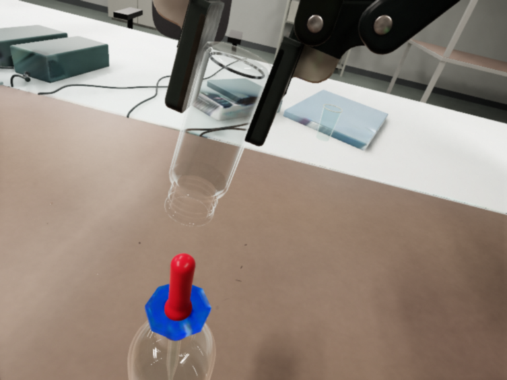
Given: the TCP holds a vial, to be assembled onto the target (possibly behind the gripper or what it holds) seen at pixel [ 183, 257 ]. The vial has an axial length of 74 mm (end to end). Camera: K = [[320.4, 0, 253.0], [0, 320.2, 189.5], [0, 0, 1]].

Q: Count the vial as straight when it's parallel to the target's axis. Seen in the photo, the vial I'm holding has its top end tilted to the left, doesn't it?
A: No
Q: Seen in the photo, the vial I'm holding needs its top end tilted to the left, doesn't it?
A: Yes
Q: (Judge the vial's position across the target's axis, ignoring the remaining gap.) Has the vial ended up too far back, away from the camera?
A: Yes
